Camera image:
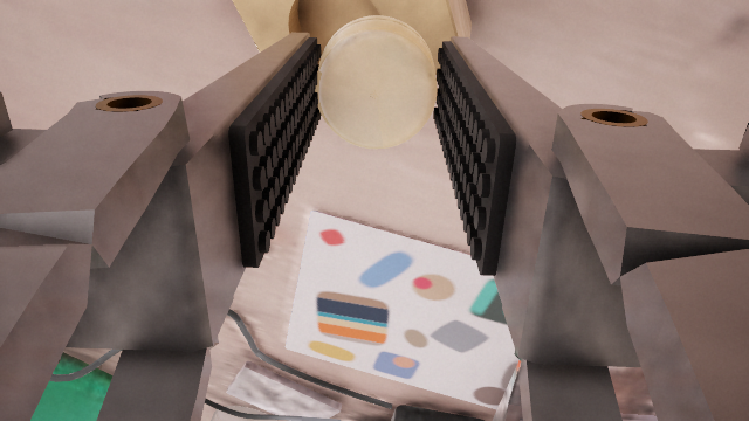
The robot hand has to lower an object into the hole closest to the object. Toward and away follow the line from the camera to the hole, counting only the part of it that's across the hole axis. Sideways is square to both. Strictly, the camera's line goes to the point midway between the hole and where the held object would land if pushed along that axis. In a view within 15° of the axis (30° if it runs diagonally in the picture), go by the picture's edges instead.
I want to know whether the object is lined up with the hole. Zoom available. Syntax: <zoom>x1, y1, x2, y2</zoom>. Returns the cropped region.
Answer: <zoom>230, 0, 580, 350</zoom>
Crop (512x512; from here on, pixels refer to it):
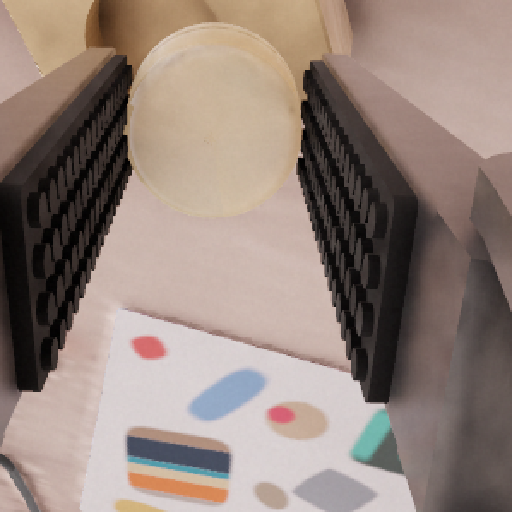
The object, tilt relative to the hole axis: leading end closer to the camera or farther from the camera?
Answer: farther
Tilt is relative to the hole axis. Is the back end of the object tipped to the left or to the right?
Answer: right
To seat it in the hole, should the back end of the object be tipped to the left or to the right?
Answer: left
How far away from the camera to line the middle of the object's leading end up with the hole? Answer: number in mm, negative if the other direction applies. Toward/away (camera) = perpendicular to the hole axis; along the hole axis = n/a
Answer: 10.6
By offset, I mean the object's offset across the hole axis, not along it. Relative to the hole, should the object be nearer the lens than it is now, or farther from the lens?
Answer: Farther
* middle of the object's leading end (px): [214, 109]
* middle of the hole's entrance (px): [154, 48]
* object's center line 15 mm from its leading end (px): [212, 134]
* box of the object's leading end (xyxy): [130, 21, 297, 188]
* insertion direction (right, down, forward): [0.18, -0.68, 0.71]
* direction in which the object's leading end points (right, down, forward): [0.02, -0.50, 0.87]
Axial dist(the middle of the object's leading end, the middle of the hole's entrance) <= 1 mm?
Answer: no
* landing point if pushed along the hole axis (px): [239, 38]
